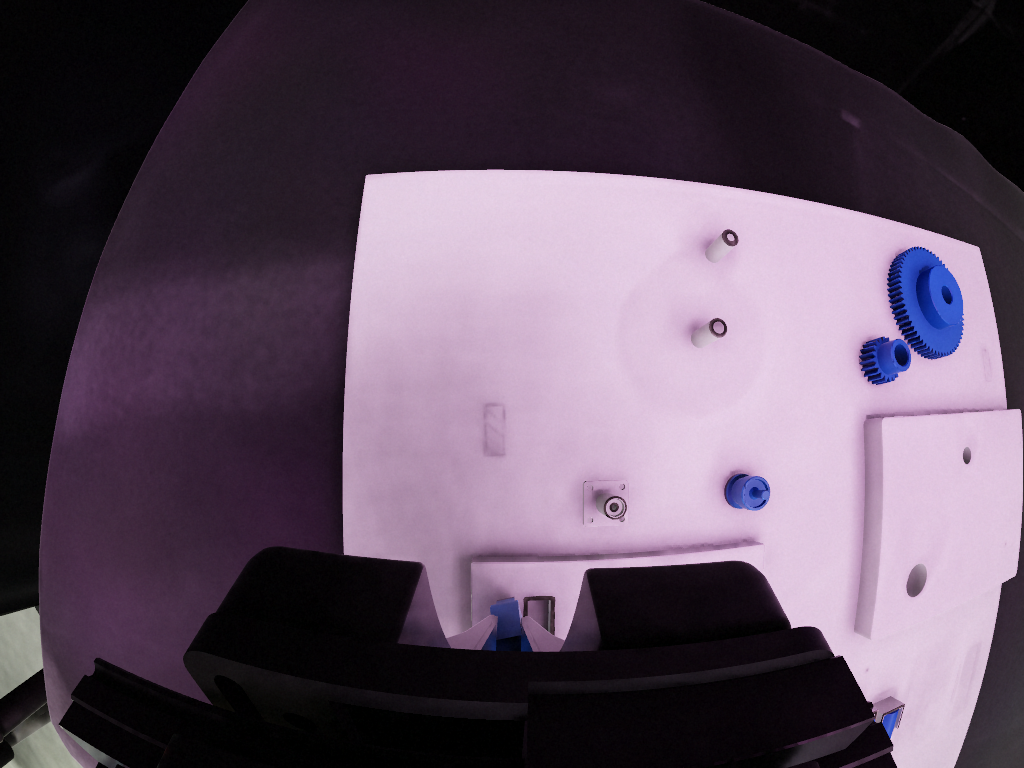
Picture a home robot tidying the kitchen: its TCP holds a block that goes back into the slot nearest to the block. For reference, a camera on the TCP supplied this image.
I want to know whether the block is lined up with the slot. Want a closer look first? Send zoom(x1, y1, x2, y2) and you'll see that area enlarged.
zoom(440, 530, 570, 660)
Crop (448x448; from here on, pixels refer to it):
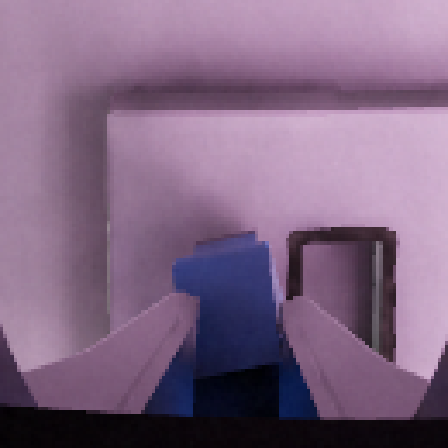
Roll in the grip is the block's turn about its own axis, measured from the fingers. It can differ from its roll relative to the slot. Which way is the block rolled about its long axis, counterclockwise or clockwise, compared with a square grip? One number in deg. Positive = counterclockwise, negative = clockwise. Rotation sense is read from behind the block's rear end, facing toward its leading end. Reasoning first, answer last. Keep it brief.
Across its leading end, its midline runs from (216, 321) to (277, 308)
Square in the fingers, that would run from (215, 314) to (278, 315)
So it's rolled about 15° counterclockwise
Answer: 15
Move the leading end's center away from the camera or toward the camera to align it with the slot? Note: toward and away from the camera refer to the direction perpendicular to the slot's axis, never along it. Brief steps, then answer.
Leading end at (246, 315), slot at (341, 329)
Gap along the axis ≈ 3.8 mm
Pushed straight in, it lands at (246, 302)
Its miss has a component of 39.1 px toward the camera
Scale that way ≈ 8.43 px/mm
Offset = 39.1 / 8.43 = 4.6 mm
Answer: Away
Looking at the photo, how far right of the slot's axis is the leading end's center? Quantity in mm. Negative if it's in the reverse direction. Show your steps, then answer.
Leading end at (246, 315), slot at (341, 329)
Gap along the axis ≈ 3.8 mm
Pushed straight in, it lands at (246, 302)
Its miss has a component of 90.8 px left
Scale that way ≈ 9.41 px/mm
Offset = 90.8 / 9.41 = 9.6 mm
Answer: -9.6
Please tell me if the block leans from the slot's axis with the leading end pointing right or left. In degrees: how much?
Right, 1 degree
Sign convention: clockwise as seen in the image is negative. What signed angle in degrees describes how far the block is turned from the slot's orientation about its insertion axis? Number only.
14
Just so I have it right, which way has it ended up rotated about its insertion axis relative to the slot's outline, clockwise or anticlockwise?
Anticlockwise
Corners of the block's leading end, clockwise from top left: (194, 242), (256, 228), (297, 385), (237, 398)
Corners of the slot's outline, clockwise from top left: (301, 242), (382, 240), (380, 413), (300, 415)
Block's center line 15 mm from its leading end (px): (246, 369)
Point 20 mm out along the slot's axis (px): (356, 401)
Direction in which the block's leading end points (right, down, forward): [0.00, 0.14, 0.99]
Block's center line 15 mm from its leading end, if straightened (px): (249, 368)
